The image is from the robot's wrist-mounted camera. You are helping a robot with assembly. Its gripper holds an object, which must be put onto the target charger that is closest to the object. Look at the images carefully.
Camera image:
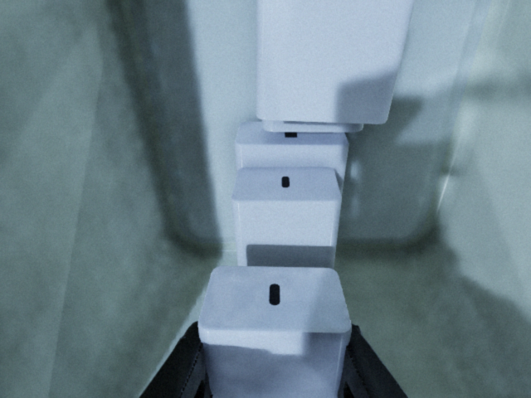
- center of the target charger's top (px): (285, 246)
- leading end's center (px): (273, 314)
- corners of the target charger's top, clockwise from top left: (231, 201), (340, 200), (330, 285), (240, 284)
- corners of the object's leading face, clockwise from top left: (215, 264), (334, 266), (323, 358), (222, 355)
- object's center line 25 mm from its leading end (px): (273, 383)
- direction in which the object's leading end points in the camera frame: [0.03, -0.44, 0.90]
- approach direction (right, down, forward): [0.04, -0.55, 0.83]
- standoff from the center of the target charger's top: 24 mm
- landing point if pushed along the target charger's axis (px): (274, 264)
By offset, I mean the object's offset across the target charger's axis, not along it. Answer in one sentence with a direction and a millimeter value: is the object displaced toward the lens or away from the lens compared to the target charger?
It is displaced 10 mm away from the lens.
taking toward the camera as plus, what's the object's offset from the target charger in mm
-10 mm
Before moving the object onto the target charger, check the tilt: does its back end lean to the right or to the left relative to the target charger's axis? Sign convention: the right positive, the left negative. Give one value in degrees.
1
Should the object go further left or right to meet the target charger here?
right
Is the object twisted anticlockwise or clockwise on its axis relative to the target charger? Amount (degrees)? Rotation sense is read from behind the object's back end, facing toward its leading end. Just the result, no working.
clockwise, 2°
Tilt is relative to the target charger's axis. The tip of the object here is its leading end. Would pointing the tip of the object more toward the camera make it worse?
No
